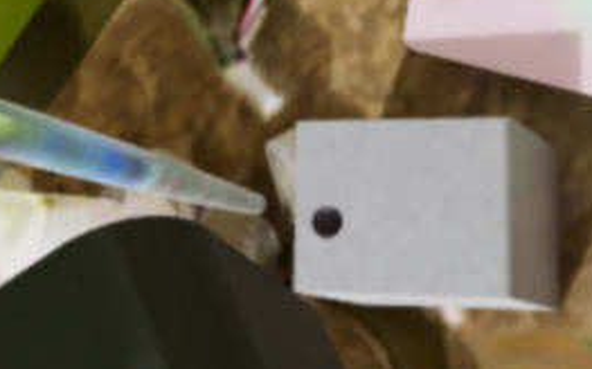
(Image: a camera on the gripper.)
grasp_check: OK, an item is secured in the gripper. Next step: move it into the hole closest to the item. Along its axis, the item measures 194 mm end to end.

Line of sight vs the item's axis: 20 deg
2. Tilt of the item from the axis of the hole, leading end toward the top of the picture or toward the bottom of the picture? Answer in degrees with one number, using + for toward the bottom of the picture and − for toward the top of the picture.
0
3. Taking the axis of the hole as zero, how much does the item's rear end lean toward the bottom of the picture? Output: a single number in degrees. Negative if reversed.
0
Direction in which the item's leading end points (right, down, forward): [0.44, 0.21, 0.87]
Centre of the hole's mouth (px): (326, 221)
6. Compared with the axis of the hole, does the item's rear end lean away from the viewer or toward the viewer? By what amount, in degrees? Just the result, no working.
Toward, 1 deg
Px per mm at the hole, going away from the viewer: 5.1
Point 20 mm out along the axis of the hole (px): (292, 211)
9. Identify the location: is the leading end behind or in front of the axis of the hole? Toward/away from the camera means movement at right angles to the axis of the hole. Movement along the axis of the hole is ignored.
Behind
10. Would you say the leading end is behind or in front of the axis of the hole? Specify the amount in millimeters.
Behind, 3 mm
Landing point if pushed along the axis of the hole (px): (310, 220)
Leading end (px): (256, 204)
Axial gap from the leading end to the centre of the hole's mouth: 30 mm
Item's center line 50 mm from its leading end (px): (148, 175)
